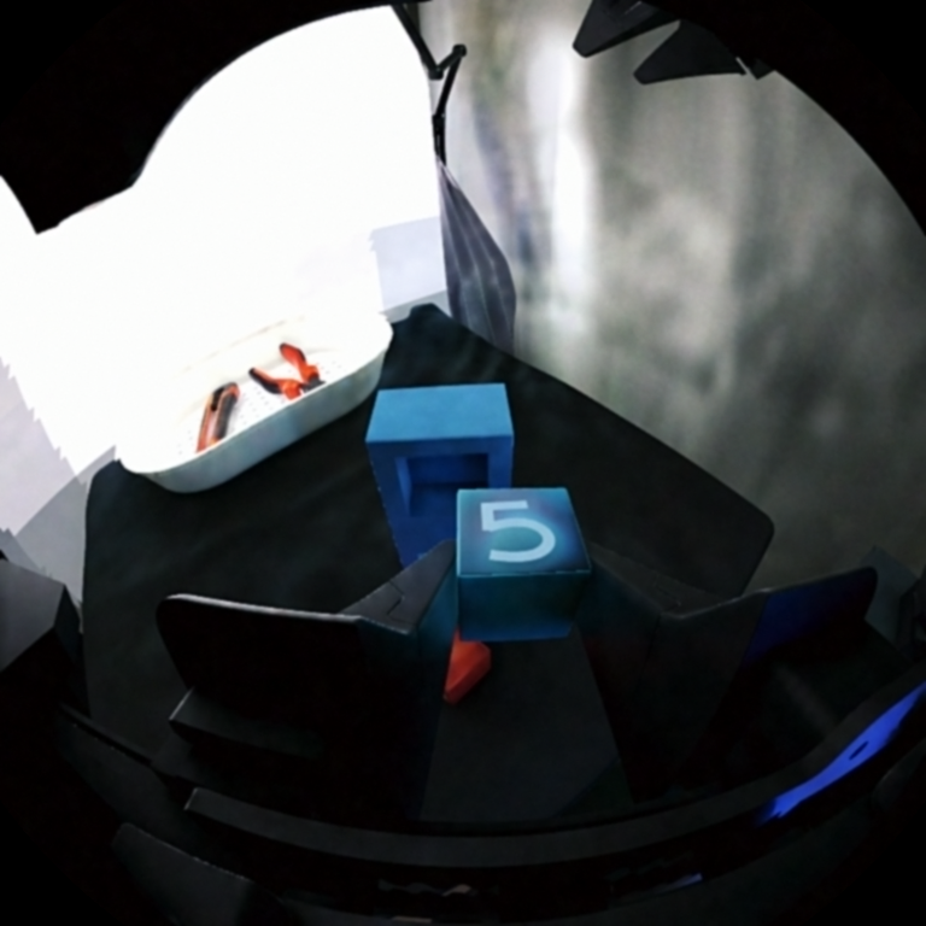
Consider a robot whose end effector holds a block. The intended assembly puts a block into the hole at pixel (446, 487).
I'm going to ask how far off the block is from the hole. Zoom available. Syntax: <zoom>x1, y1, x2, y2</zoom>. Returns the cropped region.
<zoom>360, 370, 690, 700</zoom>
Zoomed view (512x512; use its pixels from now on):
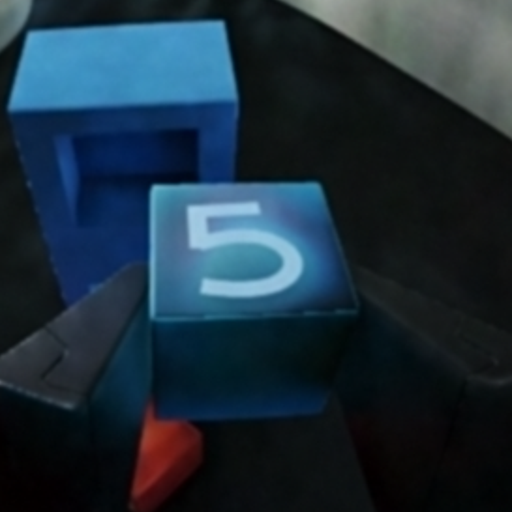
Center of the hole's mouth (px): (132, 182)
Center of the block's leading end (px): (231, 243)
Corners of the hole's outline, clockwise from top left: (52, 134), (203, 127), (202, 223), (74, 228)
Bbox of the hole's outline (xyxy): [52, 127, 203, 228]
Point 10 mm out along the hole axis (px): (132, 215)
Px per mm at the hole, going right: 4.3
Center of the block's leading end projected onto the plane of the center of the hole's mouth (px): (219, 145)
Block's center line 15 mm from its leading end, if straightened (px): (238, 310)
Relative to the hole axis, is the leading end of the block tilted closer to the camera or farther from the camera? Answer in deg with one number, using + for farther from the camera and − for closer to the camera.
+8
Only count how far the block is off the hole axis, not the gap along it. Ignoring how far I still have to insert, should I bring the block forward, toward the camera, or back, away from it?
I should bring it back.
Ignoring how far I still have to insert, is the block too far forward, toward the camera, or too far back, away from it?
It's too far forward.
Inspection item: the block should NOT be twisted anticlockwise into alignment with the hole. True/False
False
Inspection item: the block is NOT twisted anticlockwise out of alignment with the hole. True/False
True
